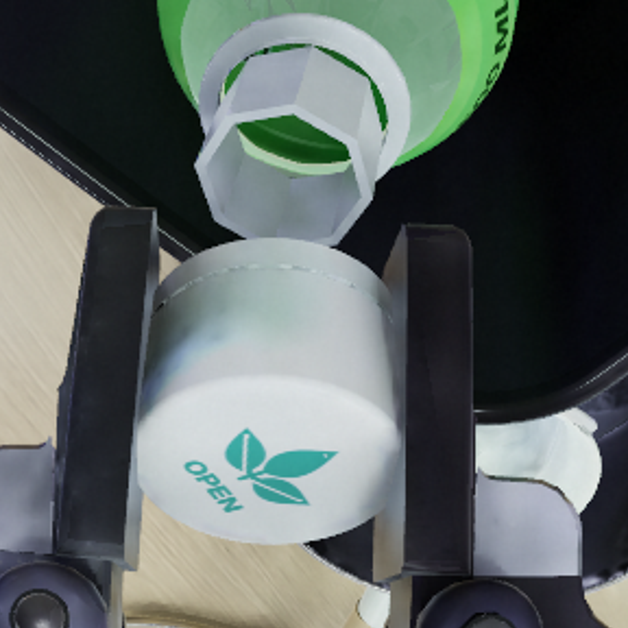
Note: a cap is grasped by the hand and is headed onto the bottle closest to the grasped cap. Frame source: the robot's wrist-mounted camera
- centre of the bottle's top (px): (283, 181)
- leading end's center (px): (272, 330)
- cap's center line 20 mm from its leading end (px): (268, 466)
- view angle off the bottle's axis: 34°
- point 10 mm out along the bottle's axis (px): (270, 224)
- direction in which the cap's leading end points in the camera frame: [0.01, -0.54, 0.84]
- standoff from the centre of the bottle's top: 27.2 mm
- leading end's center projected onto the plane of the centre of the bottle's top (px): (305, 201)

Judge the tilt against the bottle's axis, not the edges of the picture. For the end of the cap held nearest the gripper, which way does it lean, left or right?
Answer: right

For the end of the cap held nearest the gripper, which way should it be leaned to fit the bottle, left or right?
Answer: left

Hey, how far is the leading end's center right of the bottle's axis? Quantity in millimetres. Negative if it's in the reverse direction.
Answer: 3.6

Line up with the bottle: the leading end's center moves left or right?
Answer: left

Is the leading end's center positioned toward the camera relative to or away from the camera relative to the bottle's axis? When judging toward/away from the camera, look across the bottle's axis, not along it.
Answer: away

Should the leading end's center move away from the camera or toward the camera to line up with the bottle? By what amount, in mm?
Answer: toward, 2.2 mm

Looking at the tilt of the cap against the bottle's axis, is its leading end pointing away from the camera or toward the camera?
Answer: toward

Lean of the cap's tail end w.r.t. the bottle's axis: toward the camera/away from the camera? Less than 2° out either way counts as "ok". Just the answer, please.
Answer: away
